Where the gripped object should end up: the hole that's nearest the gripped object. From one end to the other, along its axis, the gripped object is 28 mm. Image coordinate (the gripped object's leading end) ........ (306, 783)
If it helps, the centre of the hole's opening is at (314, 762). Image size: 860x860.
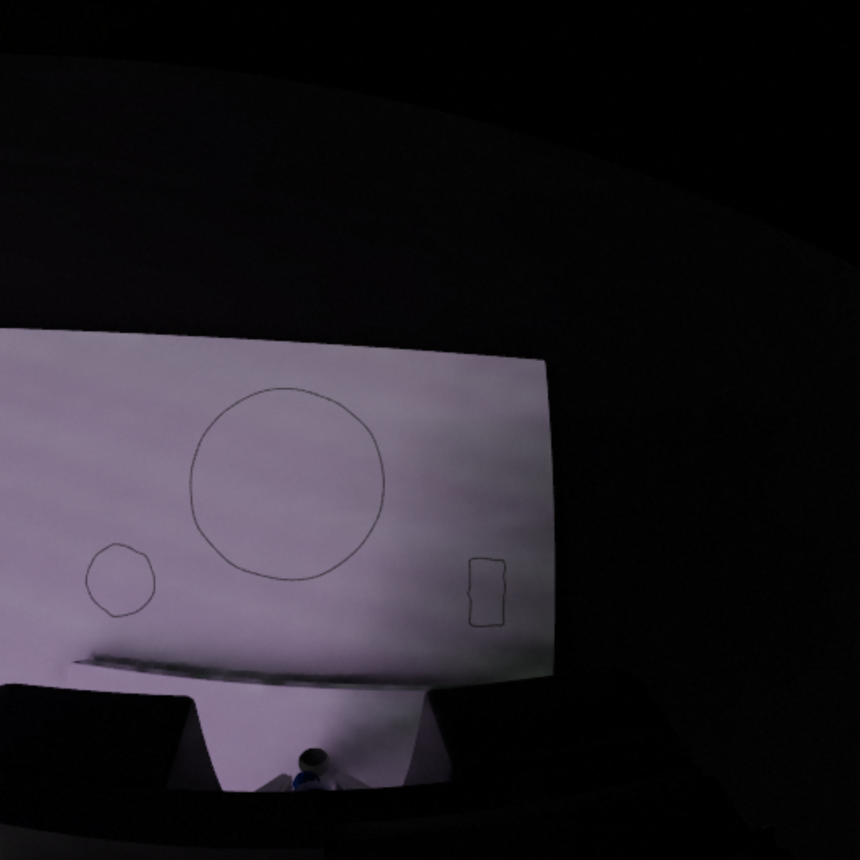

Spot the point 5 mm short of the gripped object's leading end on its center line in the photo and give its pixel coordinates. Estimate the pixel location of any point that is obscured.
(307, 787)
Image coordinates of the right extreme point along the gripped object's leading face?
(320, 782)
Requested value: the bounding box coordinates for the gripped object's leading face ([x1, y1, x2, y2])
[292, 770, 320, 796]
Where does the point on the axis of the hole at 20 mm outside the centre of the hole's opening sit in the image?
(317, 779)
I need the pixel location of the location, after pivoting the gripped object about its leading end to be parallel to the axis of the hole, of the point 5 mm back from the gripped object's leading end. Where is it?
(306, 787)
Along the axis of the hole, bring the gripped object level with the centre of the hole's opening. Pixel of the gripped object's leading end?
(306, 781)
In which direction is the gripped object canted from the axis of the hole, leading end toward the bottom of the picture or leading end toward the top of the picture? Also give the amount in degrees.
0 deg
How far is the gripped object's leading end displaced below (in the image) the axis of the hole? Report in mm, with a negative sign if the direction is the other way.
5.9
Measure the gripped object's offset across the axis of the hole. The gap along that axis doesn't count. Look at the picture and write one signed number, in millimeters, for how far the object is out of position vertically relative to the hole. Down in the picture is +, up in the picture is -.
+5.9 mm
